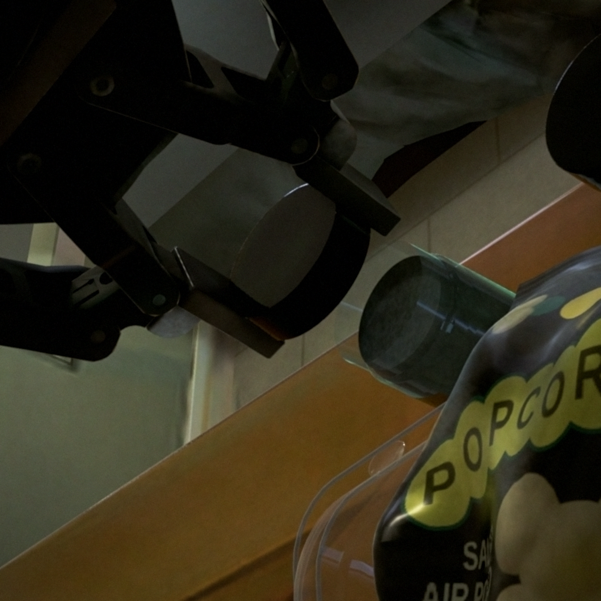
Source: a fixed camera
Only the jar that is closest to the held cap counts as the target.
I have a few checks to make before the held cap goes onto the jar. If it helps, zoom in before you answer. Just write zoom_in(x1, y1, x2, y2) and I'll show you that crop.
zoom_in(210, 150, 530, 470)
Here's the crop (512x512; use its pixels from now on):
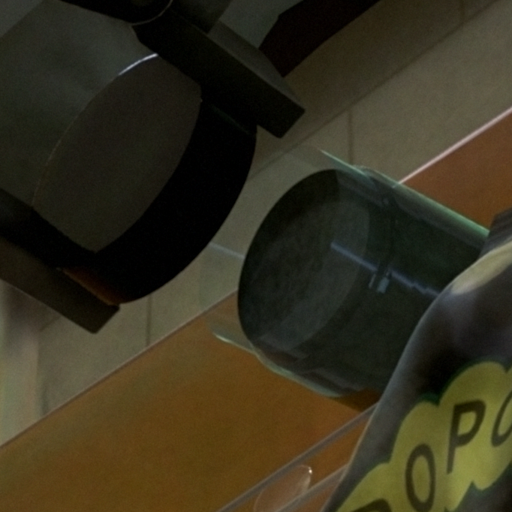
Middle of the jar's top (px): (301, 259)
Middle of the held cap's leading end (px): (166, 195)
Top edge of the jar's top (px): (345, 170)
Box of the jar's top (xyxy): [236, 168, 369, 352]
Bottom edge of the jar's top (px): (257, 348)
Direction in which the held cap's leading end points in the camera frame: [0.72, 0.50, 0.48]
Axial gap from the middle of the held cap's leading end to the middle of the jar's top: 34.4 mm
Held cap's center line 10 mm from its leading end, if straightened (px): (122, 173)
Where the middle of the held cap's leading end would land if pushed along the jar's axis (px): (312, 267)

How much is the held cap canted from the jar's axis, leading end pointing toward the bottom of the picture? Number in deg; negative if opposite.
8

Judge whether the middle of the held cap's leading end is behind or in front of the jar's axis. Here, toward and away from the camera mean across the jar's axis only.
In front

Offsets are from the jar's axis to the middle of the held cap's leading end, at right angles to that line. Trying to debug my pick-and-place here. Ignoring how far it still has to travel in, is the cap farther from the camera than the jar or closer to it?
Closer
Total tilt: 8°
